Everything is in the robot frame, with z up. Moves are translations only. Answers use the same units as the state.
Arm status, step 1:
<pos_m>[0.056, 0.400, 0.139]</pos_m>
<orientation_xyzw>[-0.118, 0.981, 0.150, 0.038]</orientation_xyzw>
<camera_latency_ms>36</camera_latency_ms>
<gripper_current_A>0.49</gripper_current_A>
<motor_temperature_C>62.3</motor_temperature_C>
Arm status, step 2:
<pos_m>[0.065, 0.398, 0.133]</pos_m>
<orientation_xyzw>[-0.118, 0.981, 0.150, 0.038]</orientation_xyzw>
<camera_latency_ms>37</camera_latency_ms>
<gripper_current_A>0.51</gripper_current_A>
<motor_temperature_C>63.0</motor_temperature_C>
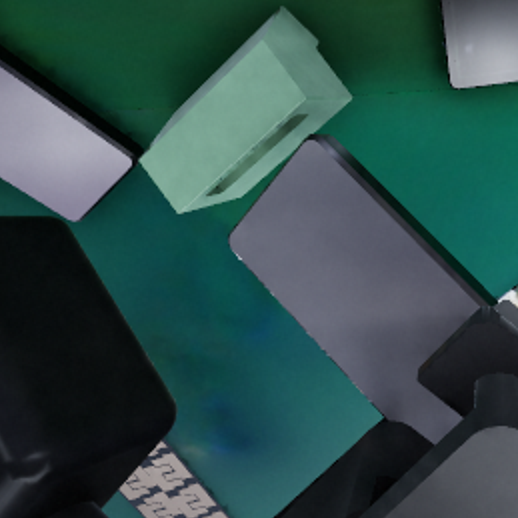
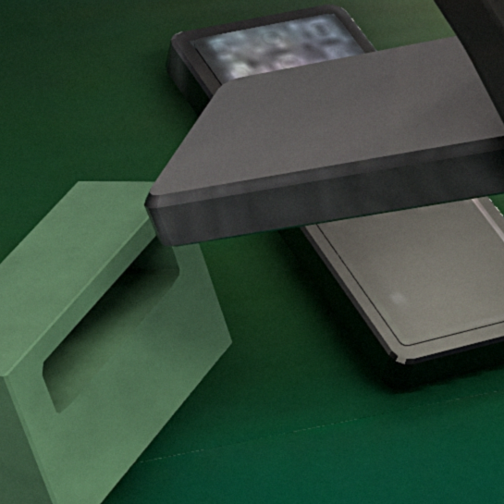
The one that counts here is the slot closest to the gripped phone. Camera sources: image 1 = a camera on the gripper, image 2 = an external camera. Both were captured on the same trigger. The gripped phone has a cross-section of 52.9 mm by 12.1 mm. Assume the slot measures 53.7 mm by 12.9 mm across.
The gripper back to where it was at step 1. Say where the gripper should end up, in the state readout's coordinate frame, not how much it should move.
[0.056, 0.400, 0.139]
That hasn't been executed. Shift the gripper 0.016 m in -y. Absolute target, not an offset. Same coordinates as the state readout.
[0.065, 0.382, 0.133]
